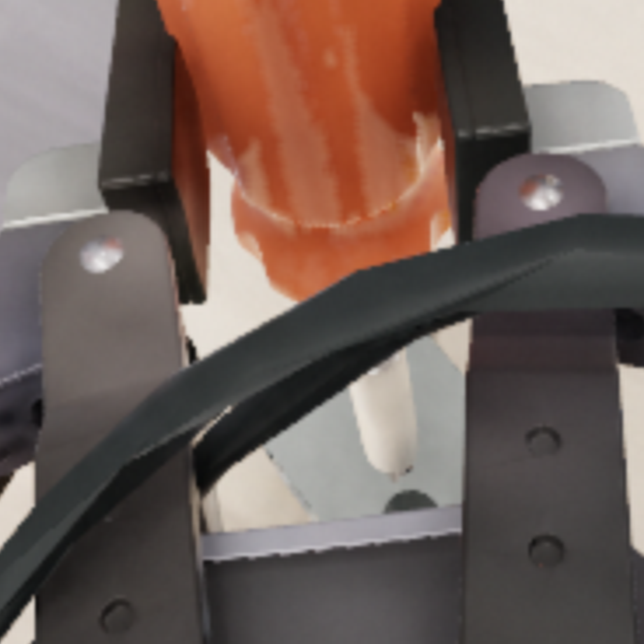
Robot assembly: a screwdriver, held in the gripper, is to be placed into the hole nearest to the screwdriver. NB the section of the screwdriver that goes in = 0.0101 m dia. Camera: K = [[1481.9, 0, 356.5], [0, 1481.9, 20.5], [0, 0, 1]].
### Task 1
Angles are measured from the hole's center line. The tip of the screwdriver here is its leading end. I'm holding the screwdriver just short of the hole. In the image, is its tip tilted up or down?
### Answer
Down
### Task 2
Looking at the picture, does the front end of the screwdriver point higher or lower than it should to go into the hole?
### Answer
lower
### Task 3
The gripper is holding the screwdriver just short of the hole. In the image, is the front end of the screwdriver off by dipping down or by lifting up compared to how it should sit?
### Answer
down
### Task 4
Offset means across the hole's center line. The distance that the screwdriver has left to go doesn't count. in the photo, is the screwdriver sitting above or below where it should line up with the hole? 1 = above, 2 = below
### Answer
1
